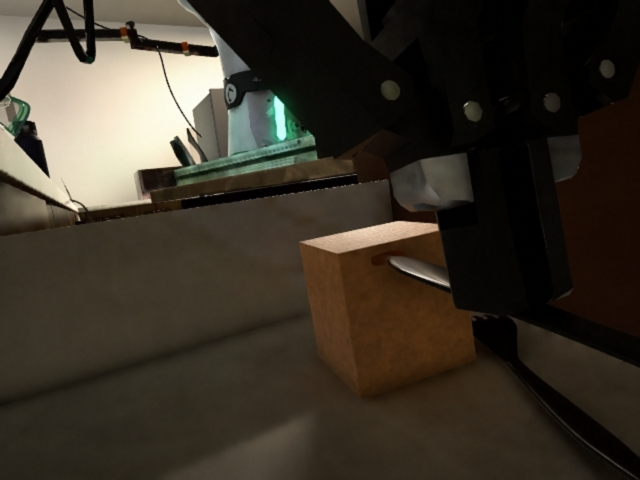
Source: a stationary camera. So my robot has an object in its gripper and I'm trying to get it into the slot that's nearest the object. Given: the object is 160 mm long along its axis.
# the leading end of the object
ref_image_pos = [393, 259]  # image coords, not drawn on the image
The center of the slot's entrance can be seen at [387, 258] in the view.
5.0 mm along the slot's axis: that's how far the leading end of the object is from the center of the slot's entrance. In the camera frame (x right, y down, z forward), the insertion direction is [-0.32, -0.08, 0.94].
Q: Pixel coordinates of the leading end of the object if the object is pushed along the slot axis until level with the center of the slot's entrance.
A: [387, 258]
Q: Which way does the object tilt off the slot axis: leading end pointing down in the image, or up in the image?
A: Up
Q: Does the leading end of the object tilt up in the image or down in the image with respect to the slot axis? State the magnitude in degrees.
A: 2.7° up
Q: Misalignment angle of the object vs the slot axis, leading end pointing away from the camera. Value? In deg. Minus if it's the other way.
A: 1.2
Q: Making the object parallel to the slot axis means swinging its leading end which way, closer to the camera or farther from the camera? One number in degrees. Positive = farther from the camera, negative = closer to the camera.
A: -1.2
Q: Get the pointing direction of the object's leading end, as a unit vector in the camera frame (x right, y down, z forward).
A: [-0.29, -0.12, 0.95]
